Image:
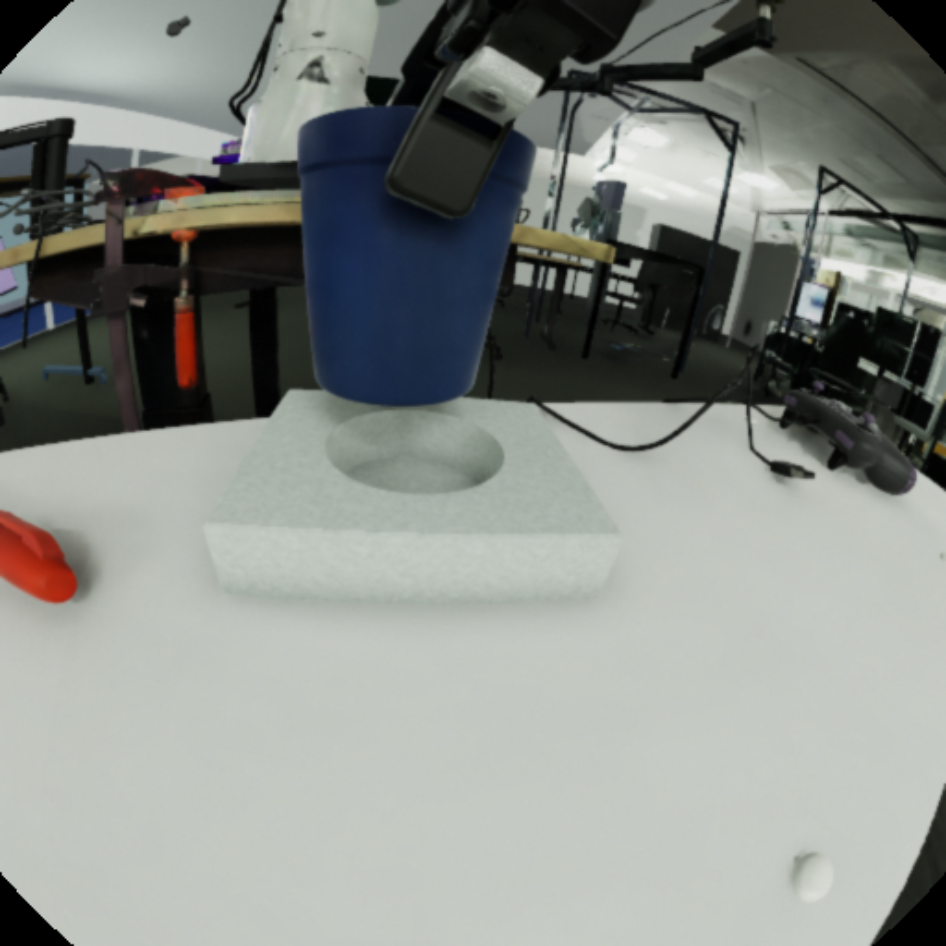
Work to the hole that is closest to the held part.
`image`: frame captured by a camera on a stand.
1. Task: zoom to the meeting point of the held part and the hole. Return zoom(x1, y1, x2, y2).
zoom(300, 120, 730, 550)
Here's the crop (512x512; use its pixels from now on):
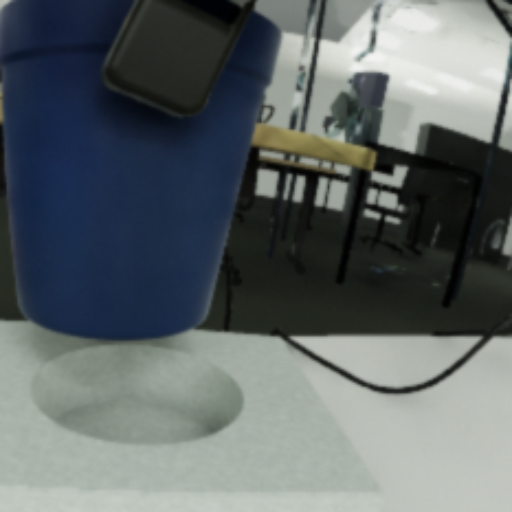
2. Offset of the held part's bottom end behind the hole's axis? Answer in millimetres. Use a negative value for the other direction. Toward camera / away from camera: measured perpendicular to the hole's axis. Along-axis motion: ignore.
+15.2
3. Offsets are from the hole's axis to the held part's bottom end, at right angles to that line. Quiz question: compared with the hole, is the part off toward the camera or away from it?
Away from it
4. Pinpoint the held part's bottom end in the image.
[113, 308]
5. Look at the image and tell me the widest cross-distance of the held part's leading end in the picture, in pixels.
186
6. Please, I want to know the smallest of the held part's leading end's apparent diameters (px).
60
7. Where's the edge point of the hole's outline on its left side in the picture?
[32, 379]
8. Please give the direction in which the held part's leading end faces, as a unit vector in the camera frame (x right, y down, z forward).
[-0.12, 0.86, 0.50]
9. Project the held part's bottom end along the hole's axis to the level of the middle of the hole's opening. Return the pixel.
[110, 362]
